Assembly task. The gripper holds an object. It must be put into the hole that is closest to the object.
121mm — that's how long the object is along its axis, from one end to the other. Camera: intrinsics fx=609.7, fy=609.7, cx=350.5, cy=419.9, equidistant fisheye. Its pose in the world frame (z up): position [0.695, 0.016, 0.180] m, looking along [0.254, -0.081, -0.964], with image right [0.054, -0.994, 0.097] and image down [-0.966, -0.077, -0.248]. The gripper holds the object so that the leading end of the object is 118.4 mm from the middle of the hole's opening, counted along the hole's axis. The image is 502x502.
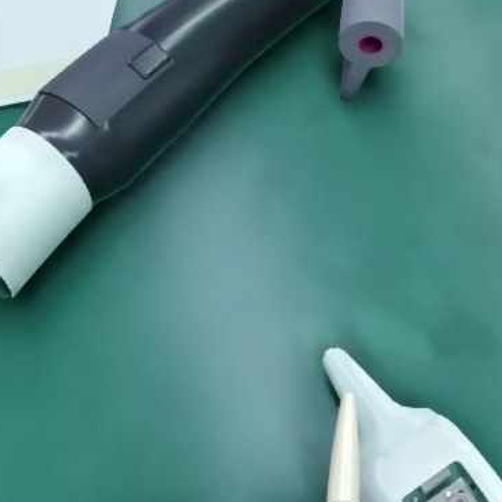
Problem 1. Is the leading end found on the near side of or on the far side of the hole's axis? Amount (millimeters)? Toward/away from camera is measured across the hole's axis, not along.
Near side, 4 mm
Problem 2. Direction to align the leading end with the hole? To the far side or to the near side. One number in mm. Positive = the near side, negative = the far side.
-4
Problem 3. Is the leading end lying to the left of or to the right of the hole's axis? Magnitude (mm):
0 mm
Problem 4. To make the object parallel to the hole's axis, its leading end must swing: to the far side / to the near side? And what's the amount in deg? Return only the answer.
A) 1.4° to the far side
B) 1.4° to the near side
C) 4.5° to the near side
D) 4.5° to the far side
C
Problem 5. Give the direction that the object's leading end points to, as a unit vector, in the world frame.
[1.00, 0.00, -0.08]
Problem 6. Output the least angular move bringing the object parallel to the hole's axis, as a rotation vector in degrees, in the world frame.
[0, -5, 0]
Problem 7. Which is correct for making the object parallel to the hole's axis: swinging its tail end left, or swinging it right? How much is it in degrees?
Left, 0.3°
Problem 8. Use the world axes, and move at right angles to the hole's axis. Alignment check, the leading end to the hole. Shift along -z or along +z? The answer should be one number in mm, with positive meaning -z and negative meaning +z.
4
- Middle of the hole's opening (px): [370, 45]
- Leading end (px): [348, 394]
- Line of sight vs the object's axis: 68.4°
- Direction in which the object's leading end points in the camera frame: [0.05, -0.94, 0.33]
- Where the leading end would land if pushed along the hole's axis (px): [369, 36]
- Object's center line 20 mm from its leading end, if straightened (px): [343, 484]
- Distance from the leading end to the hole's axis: 4 mm
